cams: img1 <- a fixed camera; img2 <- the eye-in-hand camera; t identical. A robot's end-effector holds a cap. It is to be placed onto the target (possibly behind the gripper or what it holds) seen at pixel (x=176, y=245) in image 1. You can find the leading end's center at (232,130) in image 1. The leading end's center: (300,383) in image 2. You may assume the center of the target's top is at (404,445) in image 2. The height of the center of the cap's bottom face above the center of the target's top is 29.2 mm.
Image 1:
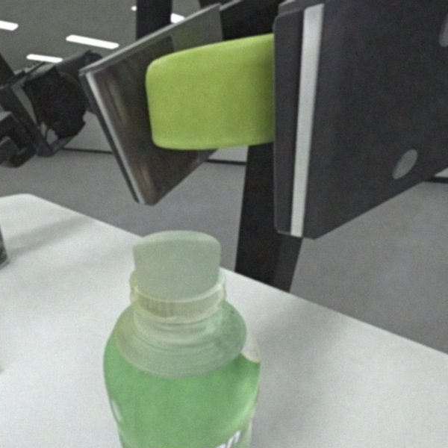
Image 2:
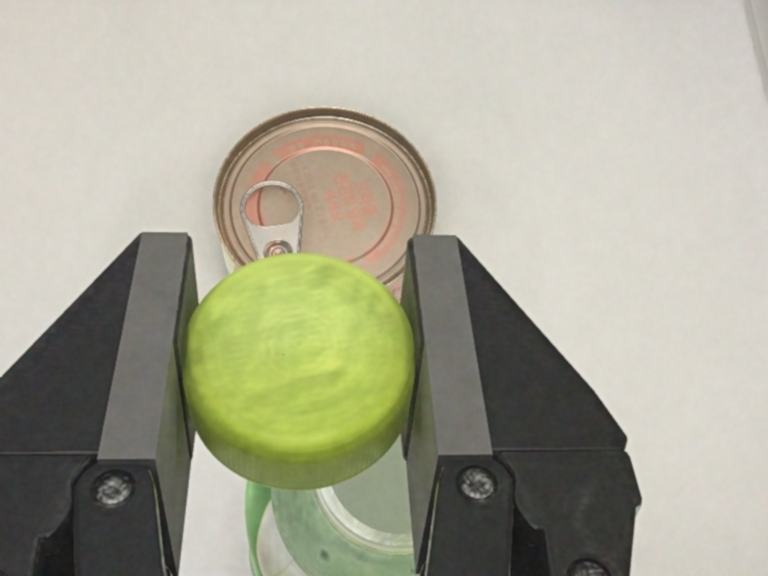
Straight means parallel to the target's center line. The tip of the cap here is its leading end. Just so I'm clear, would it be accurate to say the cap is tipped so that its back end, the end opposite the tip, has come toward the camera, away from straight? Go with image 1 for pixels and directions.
Yes

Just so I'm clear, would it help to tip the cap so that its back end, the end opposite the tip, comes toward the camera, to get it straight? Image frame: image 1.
No

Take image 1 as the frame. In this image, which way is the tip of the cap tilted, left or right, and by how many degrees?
Right, 5 degrees

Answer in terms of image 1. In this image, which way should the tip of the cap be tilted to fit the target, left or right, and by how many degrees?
Left, 5 degrees

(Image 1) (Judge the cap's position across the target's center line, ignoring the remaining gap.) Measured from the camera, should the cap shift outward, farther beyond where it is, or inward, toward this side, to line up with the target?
Outward
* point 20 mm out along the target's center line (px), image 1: (174,172)
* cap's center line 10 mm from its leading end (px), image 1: (233,62)
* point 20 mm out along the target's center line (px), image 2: (416,412)
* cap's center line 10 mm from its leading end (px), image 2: (299,350)
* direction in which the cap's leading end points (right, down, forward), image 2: [-0.06, 0.52, 0.85]
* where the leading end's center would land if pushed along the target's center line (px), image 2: (304,437)
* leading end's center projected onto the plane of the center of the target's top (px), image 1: (221,264)

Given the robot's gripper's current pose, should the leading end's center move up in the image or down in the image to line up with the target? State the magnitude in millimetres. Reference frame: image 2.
1.1 mm down

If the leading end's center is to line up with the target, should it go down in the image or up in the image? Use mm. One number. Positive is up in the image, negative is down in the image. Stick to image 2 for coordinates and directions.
-1.1
